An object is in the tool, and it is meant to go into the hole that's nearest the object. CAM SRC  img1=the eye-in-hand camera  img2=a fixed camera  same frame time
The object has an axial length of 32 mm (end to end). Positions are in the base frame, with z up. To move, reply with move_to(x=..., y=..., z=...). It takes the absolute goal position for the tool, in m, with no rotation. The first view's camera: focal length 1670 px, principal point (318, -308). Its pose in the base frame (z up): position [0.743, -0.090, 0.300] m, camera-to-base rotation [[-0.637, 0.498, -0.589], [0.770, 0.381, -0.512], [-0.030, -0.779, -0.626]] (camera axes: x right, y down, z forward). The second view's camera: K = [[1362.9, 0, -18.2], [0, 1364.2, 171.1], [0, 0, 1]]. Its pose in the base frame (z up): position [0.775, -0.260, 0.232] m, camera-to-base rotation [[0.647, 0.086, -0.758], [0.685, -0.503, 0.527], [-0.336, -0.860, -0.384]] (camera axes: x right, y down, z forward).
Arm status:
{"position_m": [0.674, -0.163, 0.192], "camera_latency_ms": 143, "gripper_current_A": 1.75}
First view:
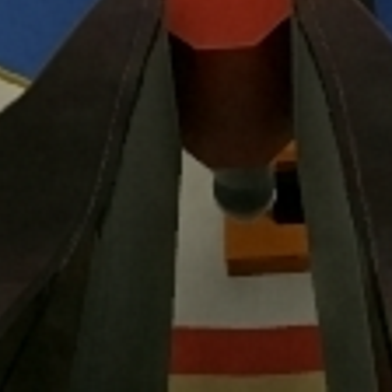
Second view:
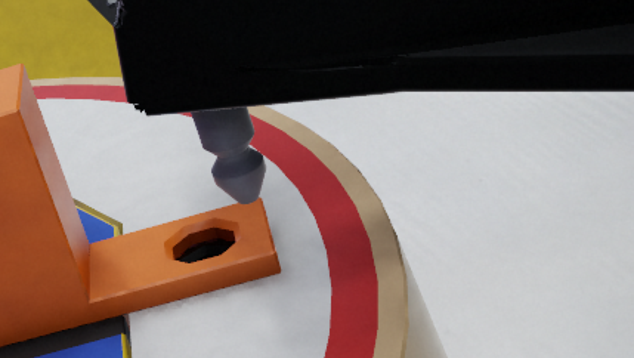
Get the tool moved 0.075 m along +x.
move_to(x=0.749, y=-0.163, z=0.192)

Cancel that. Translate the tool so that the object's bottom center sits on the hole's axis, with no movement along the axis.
move_to(x=0.666, y=-0.164, z=0.192)
